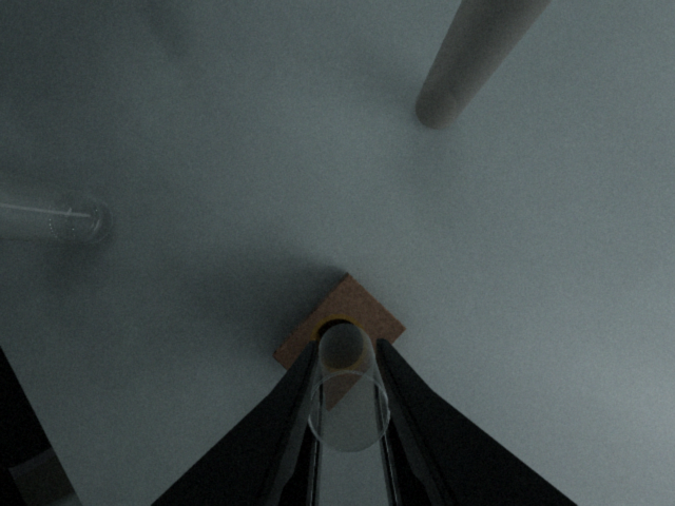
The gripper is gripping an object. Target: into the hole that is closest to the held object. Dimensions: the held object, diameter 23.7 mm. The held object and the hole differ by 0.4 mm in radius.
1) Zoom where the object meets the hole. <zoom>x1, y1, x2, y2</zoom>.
<zoom>250, 250, 430, 430</zoom>
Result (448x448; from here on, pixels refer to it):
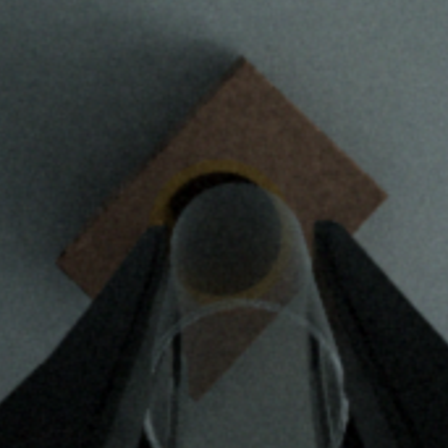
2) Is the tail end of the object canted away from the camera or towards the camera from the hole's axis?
Away
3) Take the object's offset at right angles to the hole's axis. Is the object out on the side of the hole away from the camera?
No
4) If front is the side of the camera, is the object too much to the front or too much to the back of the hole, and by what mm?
Too much to the front, 1.5 mm.
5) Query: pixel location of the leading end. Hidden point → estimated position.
(237, 248)
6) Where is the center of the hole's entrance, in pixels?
(220, 233)
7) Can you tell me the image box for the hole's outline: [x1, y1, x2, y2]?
[159, 171, 281, 295]
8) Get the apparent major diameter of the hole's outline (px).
125
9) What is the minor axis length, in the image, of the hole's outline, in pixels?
122
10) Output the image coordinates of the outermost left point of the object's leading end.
(171, 249)
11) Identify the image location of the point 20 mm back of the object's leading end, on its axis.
(240, 307)
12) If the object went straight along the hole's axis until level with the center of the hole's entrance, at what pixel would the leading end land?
(236, 225)
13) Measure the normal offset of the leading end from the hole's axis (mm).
3.5
